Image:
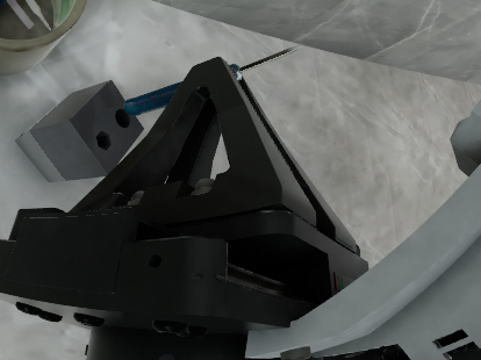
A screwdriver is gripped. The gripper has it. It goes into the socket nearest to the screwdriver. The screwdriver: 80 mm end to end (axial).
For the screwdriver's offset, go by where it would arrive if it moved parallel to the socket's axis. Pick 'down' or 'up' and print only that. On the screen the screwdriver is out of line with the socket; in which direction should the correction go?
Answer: down
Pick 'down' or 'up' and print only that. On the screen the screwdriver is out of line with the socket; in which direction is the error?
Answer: up
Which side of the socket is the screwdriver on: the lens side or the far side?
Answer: the lens side
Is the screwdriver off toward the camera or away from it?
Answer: toward
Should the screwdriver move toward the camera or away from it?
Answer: away
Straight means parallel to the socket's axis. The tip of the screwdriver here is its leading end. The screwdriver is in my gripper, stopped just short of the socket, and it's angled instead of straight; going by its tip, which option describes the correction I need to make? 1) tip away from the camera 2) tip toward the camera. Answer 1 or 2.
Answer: 1
